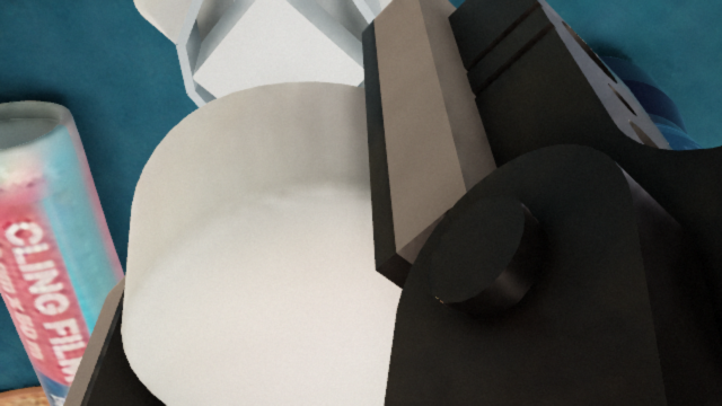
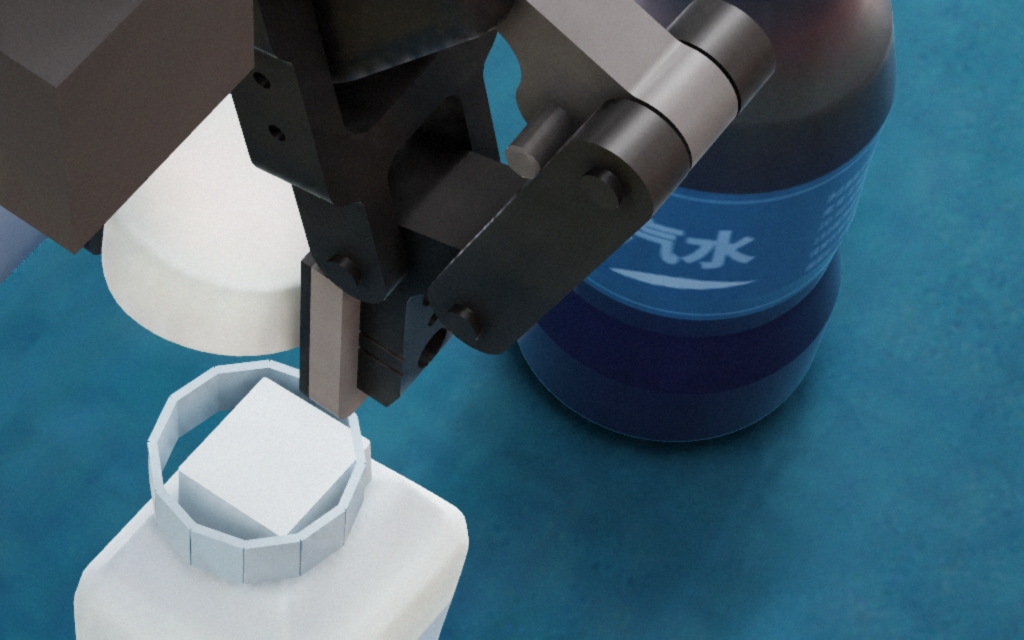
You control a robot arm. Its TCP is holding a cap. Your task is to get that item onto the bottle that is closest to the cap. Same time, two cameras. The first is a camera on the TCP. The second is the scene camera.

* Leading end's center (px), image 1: (311, 227)
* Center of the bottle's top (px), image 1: (283, 64)
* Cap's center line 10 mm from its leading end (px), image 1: (321, 304)
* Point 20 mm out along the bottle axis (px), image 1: (275, 131)
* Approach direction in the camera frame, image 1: [-0.04, -0.59, 0.80]
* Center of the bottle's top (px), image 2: (258, 452)
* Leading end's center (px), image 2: (234, 258)
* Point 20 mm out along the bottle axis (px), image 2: (259, 382)
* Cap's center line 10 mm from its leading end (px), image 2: (242, 210)
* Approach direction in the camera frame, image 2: [-0.07, 0.53, 0.84]
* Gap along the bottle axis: 44.5 mm
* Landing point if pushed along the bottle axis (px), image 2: (234, 423)
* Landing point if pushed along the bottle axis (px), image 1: (316, 44)
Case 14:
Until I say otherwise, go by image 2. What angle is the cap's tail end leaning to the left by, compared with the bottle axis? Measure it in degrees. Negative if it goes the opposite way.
-6
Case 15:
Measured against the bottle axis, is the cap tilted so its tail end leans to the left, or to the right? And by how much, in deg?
6 degrees right
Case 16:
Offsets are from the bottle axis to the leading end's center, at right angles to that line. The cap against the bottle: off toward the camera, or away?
away
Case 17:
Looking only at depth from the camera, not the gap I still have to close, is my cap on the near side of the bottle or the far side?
It's on the far side.
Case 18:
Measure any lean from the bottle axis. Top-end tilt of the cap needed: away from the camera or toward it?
The top end needs tilting 7° toward the camera.
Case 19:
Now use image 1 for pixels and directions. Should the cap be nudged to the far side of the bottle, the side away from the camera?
Yes
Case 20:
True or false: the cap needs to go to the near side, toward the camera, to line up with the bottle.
False
